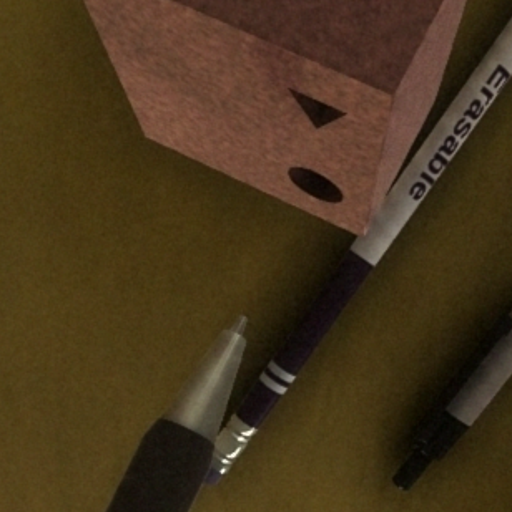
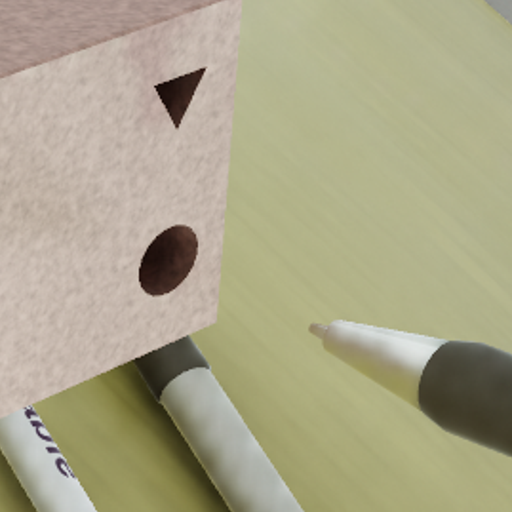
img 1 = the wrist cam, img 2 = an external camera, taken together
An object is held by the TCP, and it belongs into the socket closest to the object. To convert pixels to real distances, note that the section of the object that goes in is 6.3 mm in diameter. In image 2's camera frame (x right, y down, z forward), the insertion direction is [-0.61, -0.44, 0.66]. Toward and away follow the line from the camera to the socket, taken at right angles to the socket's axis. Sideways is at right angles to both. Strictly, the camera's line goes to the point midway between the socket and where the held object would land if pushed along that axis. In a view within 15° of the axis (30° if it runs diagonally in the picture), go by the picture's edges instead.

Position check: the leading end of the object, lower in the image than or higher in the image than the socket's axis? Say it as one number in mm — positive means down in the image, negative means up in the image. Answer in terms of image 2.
-2.2
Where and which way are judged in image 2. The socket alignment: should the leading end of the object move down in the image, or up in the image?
Down
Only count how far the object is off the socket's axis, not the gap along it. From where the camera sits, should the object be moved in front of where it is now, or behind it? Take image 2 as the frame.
behind
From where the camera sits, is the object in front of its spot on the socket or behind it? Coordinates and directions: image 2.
in front
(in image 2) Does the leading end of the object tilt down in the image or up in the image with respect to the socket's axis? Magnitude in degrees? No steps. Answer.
Down, 9 deg
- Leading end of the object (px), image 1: [243, 317]
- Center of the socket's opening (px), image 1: [315, 185]
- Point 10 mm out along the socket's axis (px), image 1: [285, 242]
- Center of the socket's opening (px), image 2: [168, 260]
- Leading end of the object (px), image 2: [312, 327]
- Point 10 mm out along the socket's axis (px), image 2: [226, 297]
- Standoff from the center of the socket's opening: 23.4 mm
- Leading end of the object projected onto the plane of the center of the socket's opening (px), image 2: [171, 240]
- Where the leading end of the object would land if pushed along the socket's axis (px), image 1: [317, 178]
